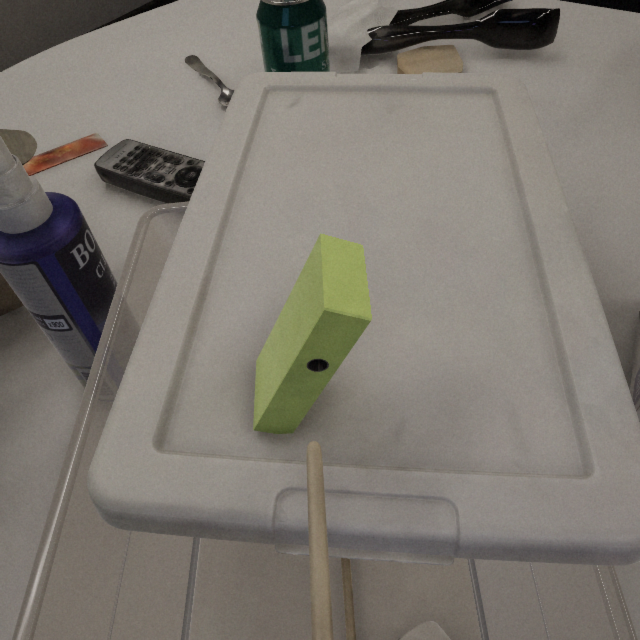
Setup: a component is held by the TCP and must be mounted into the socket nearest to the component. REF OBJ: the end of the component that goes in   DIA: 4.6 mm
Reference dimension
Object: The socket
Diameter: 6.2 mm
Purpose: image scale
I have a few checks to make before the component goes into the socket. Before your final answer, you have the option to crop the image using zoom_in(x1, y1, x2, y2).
zoom_in(170, 300, 420, 550)
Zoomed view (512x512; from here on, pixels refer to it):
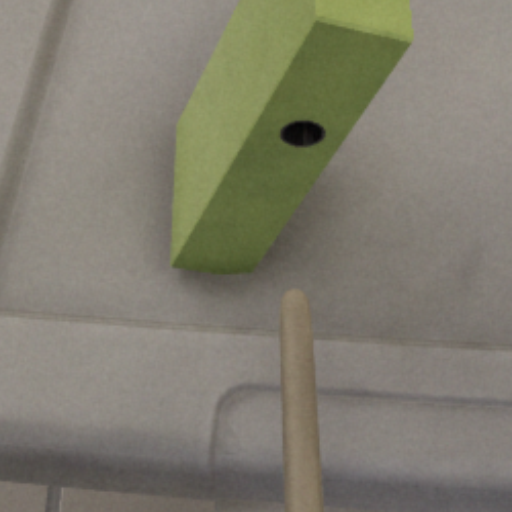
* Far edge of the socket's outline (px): (302, 145)
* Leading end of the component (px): (294, 296)
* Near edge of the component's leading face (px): (293, 286)
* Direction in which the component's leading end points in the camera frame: [-0.04, -0.62, 0.78]
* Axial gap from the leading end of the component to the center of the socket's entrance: 28.2 mm
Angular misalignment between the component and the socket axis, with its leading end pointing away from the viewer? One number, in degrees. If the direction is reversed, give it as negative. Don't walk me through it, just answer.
11
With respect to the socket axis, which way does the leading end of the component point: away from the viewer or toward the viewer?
Away
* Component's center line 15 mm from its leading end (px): (298, 387)
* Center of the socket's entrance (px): (302, 133)
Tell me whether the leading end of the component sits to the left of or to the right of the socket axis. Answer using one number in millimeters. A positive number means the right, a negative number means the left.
-2.0
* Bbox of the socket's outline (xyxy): [282, 122, 322, 145]
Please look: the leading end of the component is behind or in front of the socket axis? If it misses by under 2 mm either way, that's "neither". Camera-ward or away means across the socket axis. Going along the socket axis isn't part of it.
neither
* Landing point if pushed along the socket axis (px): (289, 134)
